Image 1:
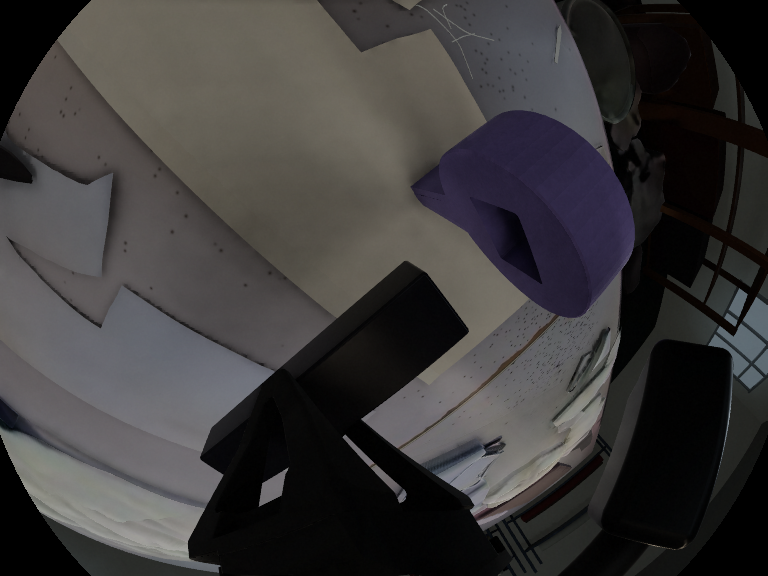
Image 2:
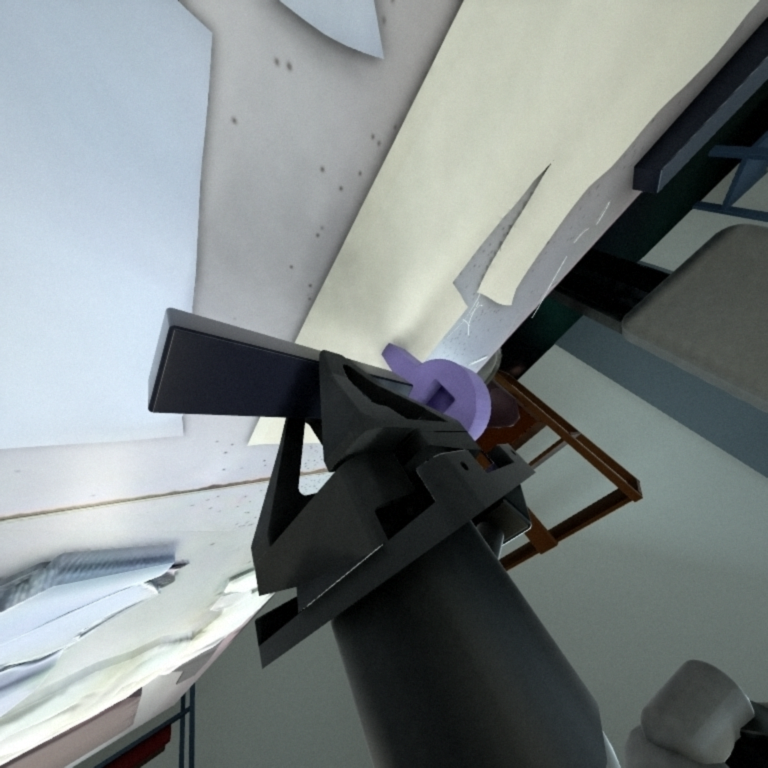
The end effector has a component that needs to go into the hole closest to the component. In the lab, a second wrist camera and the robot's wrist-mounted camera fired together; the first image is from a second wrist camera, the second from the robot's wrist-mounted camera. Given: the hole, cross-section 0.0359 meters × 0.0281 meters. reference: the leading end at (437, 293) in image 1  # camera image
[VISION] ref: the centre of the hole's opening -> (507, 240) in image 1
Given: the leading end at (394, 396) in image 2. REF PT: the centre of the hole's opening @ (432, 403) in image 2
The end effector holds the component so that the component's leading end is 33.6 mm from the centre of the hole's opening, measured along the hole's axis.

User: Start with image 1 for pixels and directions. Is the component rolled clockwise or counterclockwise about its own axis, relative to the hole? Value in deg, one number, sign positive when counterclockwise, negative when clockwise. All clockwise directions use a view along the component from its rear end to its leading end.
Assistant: +13
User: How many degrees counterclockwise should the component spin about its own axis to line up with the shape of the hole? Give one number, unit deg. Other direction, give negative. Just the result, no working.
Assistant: -13
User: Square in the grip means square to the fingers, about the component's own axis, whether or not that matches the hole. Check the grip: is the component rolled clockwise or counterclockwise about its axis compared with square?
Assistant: counterclockwise
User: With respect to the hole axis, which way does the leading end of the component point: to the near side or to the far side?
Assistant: far side
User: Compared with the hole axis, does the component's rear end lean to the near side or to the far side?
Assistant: near side
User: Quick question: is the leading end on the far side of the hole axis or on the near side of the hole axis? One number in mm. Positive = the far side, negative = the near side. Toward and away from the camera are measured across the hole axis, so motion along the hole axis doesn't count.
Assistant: +15.8
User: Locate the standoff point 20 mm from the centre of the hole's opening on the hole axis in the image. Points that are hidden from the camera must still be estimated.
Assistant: (470, 273)
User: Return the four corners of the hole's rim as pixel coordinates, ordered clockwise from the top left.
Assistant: (468, 196), (517, 214), (542, 285), (500, 257)
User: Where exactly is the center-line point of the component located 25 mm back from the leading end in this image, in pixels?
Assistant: (393, 331)
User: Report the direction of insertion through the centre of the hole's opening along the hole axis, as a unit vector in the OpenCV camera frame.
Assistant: [0.76, -0.65, -0.08]
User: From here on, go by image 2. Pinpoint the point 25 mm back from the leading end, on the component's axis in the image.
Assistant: (373, 392)
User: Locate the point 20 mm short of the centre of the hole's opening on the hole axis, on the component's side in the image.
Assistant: (418, 401)
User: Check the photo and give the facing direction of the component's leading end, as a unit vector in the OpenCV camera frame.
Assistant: [0.65, 0.14, 0.74]
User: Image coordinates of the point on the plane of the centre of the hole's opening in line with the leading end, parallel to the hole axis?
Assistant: (417, 400)
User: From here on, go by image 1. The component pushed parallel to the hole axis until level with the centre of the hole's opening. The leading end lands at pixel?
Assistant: (494, 244)
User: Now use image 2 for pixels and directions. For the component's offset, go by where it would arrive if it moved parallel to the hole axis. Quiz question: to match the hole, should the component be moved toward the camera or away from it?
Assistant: Toward it
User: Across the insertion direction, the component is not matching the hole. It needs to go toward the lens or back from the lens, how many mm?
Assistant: Toward the lens, 16.0 mm.
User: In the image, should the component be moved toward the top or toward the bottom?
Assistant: Bottom
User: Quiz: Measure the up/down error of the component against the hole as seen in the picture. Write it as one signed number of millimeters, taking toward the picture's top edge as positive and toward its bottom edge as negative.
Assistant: +0.7 mm
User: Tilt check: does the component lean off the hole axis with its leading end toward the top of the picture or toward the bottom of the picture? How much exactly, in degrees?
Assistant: 0°
